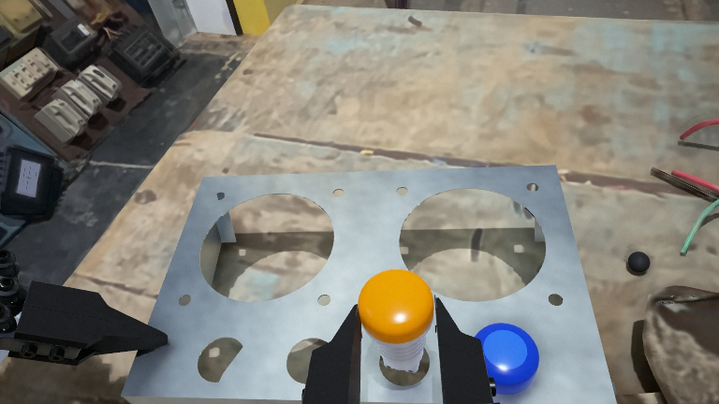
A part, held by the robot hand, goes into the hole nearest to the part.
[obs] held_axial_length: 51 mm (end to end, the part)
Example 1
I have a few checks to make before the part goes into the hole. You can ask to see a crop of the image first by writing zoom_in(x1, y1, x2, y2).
zoom_in(290, 264, 430, 404)
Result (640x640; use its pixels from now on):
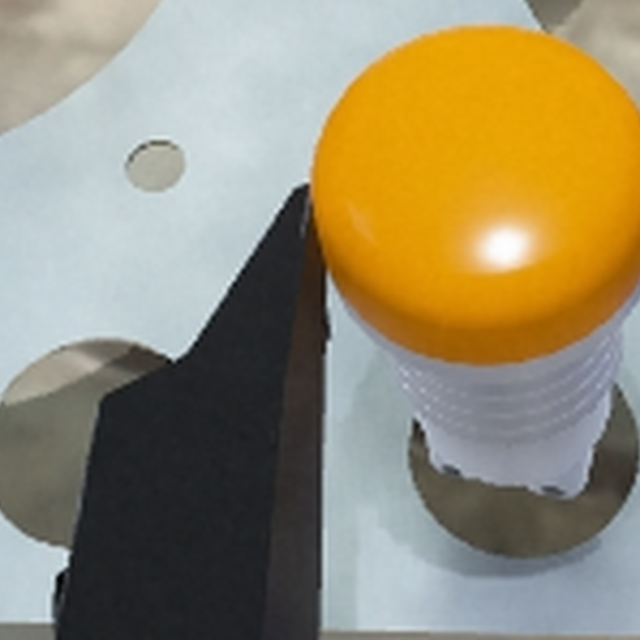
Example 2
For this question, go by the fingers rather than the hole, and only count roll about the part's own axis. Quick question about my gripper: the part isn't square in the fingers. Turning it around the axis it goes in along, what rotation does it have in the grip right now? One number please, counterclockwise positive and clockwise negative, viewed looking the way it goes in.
-15°
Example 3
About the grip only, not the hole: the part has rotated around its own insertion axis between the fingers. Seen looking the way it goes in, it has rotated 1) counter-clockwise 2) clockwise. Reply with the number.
2
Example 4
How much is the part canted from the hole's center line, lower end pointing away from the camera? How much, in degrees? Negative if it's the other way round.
0
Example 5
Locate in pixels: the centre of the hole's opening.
(523, 446)
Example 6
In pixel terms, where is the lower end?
(518, 435)
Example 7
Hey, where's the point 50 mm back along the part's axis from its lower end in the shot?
(478, 147)
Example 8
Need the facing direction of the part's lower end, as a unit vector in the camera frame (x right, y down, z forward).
[0.12, 0.66, 0.74]
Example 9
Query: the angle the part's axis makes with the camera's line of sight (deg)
26 degrees
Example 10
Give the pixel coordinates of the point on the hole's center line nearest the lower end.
(521, 433)
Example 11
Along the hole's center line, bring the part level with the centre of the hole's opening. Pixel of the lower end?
(520, 448)
